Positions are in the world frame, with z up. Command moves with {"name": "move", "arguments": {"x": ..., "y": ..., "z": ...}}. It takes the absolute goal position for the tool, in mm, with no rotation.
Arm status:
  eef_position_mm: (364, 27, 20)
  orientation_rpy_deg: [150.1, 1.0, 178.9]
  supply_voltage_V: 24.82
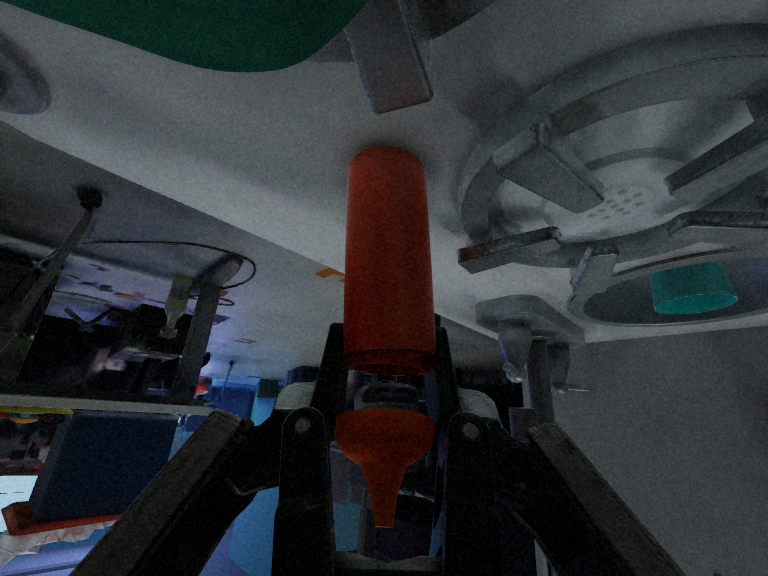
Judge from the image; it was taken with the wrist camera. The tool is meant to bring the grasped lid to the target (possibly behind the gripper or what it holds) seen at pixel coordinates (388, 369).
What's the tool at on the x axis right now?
364
